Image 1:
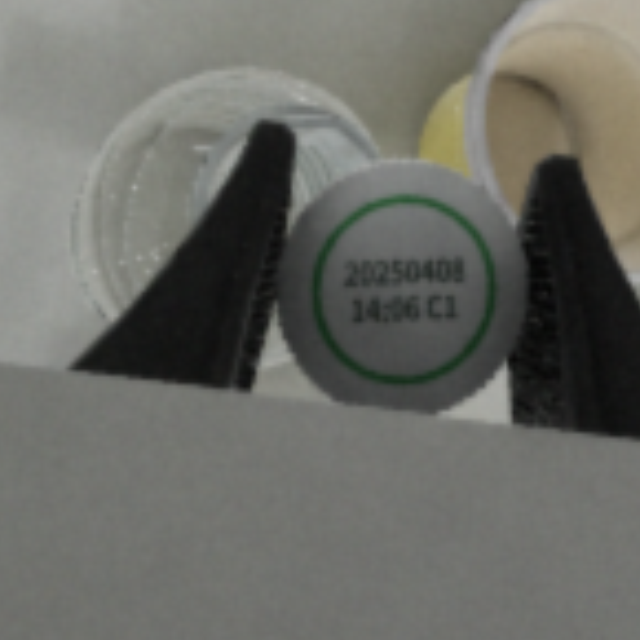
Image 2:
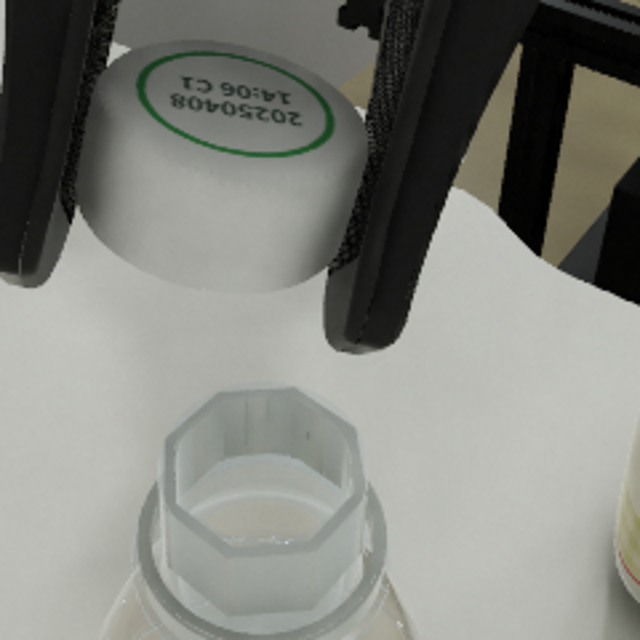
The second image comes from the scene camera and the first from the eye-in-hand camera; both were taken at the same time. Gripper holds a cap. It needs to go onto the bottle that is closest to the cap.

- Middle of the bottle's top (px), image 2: (263, 461)
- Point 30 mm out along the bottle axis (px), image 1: (358, 185)
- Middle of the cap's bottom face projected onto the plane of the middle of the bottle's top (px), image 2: (214, 385)
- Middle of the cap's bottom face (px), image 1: (399, 279)
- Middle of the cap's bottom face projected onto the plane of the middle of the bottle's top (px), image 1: (347, 278)

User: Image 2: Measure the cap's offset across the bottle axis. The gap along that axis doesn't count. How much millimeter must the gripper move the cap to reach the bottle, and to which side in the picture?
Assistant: 6 mm to the right

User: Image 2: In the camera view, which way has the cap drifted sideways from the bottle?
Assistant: To the left

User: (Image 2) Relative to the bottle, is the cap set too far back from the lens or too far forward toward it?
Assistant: Too far back from the lens, 12 mm.
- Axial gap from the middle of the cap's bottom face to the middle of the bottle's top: 30 mm
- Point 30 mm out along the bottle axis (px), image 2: (265, 274)
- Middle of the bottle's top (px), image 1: (311, 197)
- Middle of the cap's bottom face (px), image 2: (210, 206)
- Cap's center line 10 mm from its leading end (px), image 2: (228, 133)

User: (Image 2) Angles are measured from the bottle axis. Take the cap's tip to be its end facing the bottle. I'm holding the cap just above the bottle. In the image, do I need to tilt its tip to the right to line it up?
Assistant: Yes
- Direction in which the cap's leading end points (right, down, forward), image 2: [-0.23, 0.87, 0.43]

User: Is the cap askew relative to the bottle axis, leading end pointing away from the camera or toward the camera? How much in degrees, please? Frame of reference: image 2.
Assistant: Toward, 5°

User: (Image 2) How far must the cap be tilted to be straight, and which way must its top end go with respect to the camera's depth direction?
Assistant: 5 degrees, top end toward the camera
